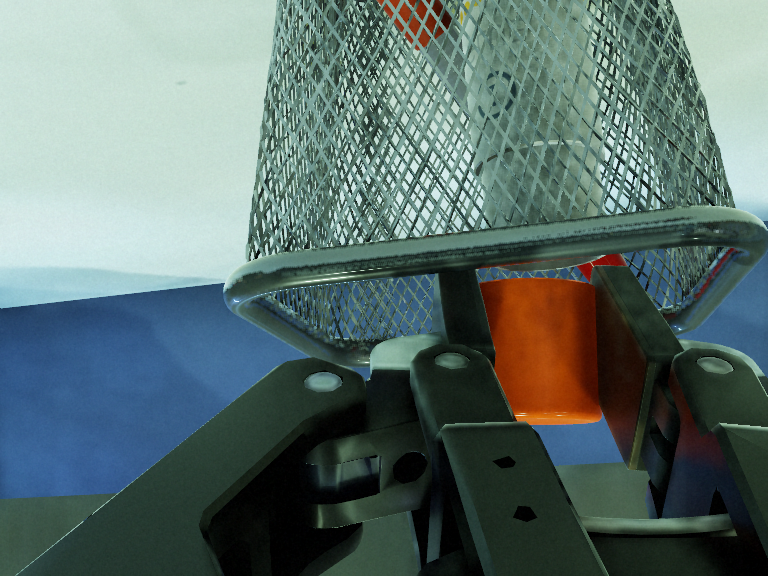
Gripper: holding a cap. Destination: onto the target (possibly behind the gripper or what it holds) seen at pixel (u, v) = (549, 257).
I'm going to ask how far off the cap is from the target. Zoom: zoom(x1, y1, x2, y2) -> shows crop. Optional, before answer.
zoom(340, 170, 620, 450)
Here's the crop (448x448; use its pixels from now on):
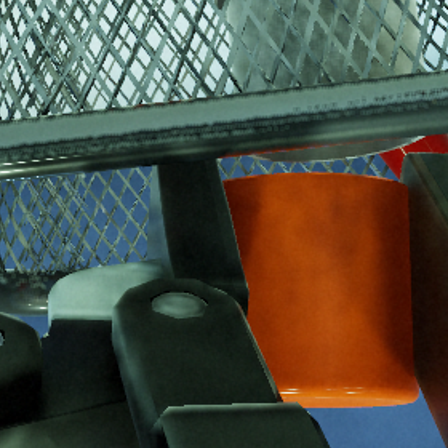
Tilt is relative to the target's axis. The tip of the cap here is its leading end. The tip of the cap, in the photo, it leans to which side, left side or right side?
right
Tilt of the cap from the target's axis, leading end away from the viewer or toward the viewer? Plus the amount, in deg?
1° toward
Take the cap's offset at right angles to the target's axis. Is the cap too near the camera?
Yes
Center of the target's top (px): (334, 139)
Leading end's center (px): (299, 195)
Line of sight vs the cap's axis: 79°
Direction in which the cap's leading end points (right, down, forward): [0.01, -0.98, 0.20]
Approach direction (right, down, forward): [-0.06, -0.97, 0.23]
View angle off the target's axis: 76°
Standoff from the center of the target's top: 7.1 mm
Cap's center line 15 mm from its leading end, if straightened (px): (312, 316)
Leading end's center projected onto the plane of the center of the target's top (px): (293, 139)
